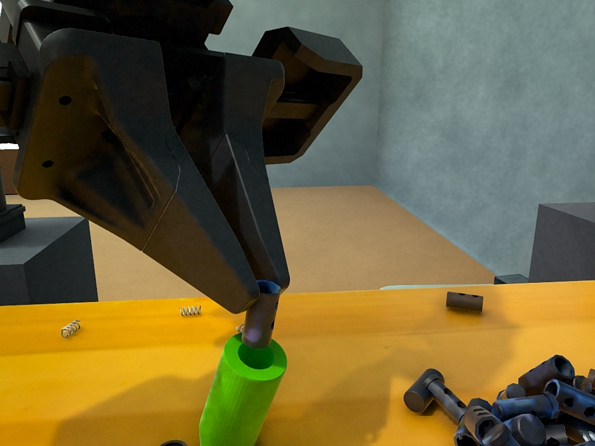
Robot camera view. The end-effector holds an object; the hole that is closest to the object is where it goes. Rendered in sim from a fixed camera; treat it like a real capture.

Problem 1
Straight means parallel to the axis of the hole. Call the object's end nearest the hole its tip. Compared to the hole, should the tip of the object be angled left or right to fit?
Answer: Left.
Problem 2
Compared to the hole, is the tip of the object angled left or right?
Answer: Right.
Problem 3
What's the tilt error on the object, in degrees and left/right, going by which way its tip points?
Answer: 8° right
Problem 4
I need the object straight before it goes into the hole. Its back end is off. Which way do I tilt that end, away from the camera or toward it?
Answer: Toward the camera.
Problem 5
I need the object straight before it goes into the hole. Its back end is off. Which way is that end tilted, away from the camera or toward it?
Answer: Away from the camera.
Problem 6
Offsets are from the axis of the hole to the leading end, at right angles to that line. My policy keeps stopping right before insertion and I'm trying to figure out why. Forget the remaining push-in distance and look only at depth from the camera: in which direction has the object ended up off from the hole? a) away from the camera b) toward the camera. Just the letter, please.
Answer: a
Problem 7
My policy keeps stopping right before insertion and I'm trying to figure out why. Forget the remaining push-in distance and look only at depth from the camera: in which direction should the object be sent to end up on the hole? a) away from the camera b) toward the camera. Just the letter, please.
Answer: b
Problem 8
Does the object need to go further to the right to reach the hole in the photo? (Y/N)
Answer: Y
